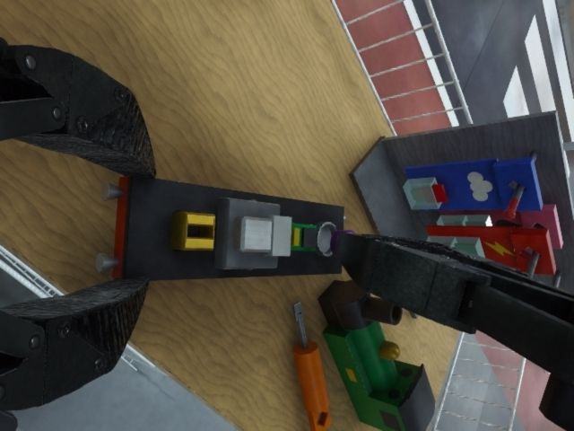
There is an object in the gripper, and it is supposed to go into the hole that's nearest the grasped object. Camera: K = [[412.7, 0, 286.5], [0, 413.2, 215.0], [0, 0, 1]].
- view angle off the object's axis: 51.3°
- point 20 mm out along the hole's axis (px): x=353, y=240
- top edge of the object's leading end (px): x=338, y=230
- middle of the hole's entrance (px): x=328, y=239
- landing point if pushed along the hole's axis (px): x=330, y=243
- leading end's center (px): x=338, y=243
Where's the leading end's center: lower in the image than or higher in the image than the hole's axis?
lower
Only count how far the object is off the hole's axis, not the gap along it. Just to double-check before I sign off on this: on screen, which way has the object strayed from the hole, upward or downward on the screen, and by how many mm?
Downward, 3 mm
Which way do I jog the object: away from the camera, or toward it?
toward
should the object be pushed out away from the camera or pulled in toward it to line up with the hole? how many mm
pulled in toward the camera, 2 mm
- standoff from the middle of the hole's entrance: 7 mm
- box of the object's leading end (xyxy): [329, 230, 346, 257]
